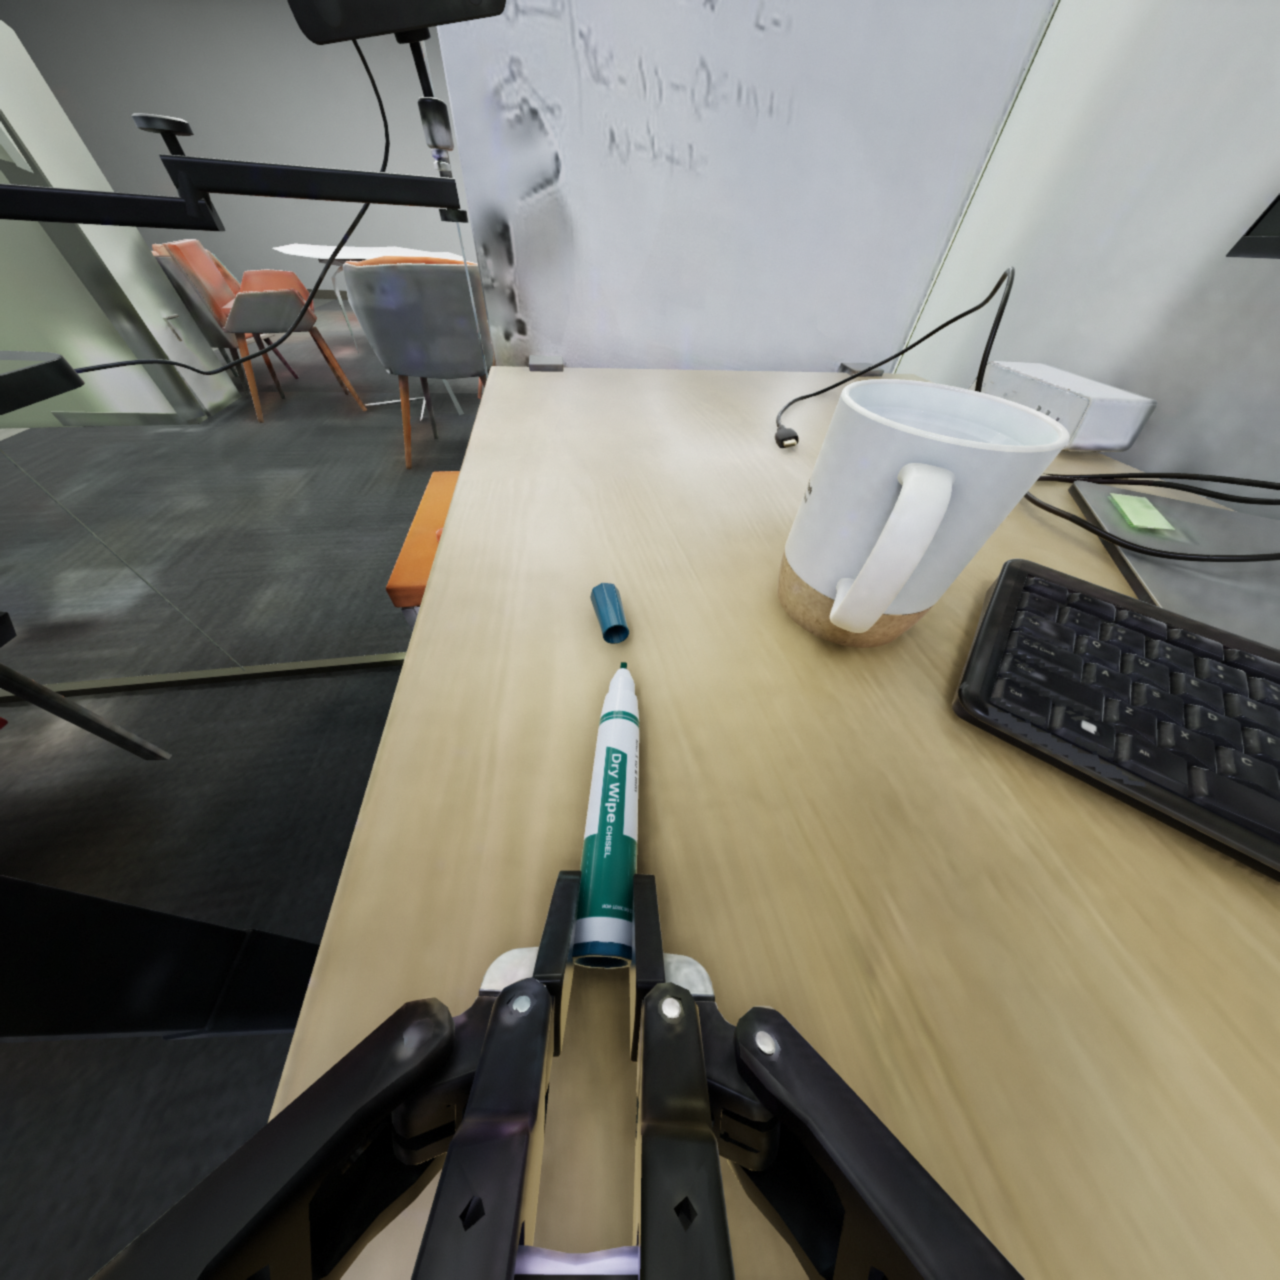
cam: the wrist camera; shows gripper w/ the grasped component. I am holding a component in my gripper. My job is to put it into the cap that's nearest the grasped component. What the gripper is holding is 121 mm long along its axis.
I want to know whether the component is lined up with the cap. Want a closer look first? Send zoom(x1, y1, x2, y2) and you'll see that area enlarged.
zoom(570, 610, 680, 720)
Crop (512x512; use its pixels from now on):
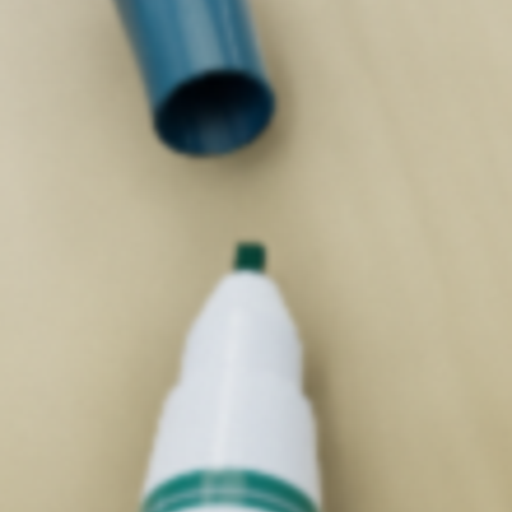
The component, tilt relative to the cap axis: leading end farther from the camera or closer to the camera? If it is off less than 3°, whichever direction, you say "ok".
farther
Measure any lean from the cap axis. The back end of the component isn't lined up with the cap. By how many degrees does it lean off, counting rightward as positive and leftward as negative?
-14°
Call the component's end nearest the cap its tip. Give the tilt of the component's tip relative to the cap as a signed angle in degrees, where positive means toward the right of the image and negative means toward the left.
+14°
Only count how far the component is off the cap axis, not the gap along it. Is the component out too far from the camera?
Yes
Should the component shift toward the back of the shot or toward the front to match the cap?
Toward the front
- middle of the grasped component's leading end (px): x=251, y=247
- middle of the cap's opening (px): x=214, y=113
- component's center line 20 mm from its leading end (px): x=240, y=387
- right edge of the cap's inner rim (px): x=269, y=98
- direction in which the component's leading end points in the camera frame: [0.02, -0.67, 0.74]
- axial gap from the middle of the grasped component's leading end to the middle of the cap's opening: 17.7 mm
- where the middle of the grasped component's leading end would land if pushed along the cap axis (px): x=219, y=134
